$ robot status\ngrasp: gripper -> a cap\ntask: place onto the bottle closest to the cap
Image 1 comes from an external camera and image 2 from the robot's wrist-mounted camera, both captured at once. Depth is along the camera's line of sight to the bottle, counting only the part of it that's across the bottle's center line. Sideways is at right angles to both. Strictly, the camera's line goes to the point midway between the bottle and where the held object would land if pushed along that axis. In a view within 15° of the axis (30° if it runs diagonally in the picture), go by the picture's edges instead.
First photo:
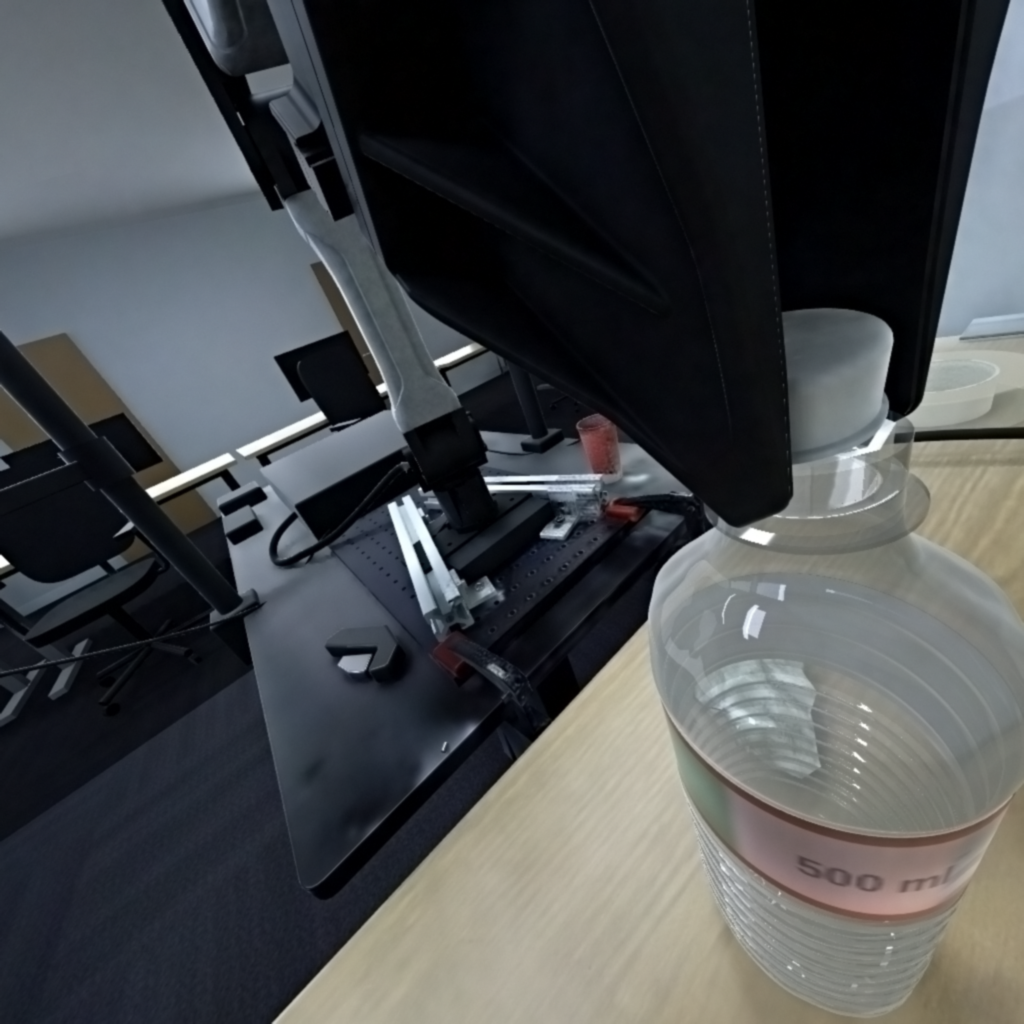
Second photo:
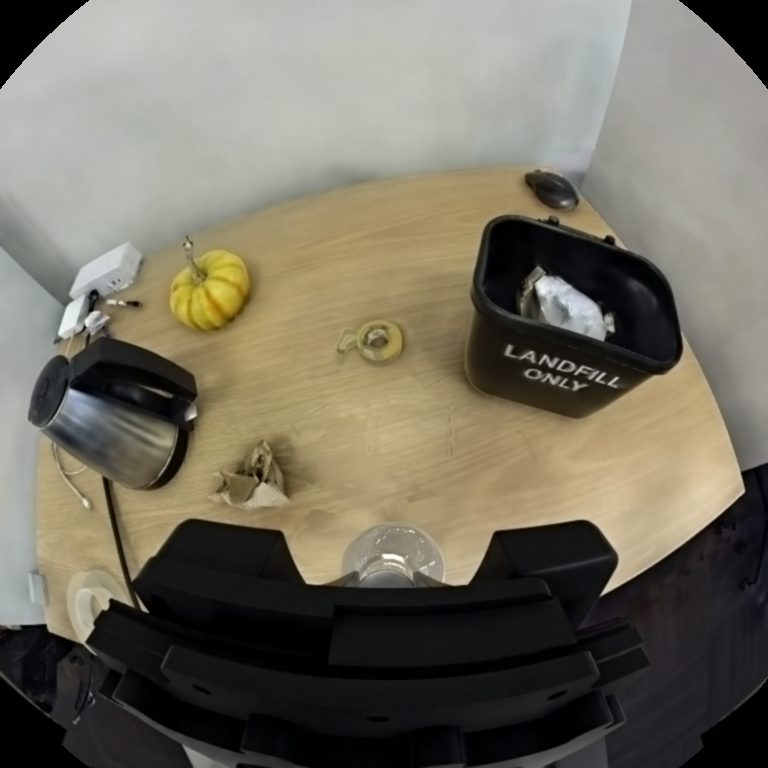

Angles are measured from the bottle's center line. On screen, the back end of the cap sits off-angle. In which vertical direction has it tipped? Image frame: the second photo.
Up
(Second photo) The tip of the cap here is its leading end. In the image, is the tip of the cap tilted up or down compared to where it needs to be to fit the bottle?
down
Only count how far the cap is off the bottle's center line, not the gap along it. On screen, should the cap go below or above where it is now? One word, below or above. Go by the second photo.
above
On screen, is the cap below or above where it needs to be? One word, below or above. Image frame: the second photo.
below
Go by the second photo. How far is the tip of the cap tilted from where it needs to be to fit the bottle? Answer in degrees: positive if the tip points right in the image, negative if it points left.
-4°
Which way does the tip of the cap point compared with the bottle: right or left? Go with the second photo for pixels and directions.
Left
